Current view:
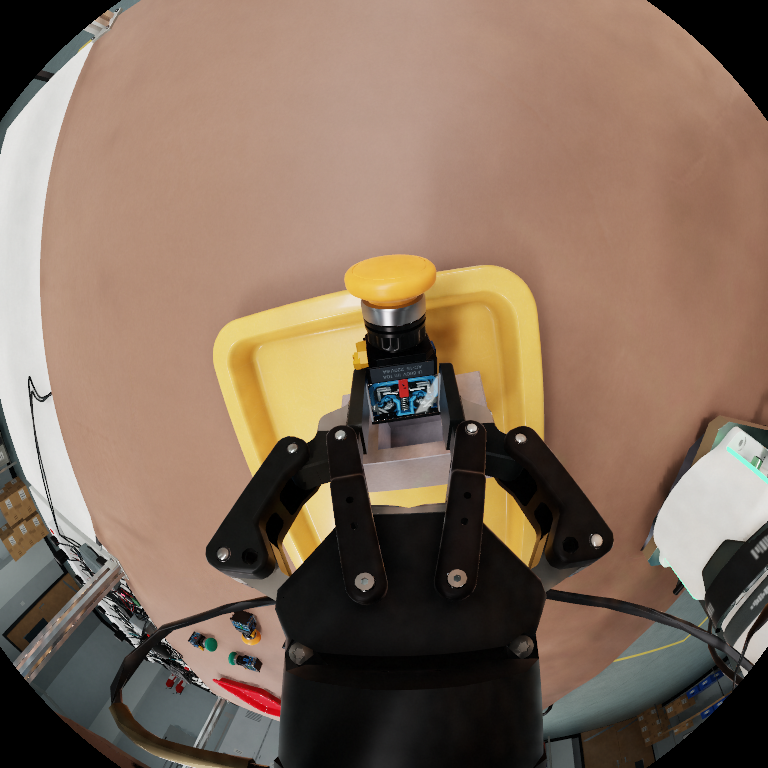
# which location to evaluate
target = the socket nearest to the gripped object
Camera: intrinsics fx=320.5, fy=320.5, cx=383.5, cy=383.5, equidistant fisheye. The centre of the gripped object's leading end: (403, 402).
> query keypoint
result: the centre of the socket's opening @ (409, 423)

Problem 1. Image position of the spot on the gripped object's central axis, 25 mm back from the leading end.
(399, 365)
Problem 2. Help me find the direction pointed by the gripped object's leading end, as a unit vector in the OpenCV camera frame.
[0.11, 0.76, 0.64]
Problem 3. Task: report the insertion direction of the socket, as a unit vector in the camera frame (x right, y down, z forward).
[0.29, 0.60, 0.74]
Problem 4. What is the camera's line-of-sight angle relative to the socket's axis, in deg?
34
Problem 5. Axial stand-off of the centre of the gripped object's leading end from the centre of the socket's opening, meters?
0.022 m
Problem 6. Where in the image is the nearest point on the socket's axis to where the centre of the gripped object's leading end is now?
(400, 402)
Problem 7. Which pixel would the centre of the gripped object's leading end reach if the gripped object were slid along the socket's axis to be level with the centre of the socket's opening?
(412, 422)
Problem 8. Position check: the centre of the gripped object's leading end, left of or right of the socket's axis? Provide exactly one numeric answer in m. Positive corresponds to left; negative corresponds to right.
-0.002
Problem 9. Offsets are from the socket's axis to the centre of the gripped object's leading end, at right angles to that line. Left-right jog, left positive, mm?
2 mm
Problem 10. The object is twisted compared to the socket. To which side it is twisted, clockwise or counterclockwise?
Counterclockwise
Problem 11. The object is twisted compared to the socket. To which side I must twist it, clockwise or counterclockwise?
Clockwise
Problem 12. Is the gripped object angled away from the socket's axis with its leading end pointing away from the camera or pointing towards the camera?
towards
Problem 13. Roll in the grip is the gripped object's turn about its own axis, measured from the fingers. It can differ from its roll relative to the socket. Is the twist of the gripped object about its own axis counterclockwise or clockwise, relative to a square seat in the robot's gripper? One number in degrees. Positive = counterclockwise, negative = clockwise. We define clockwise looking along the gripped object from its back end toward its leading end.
+6
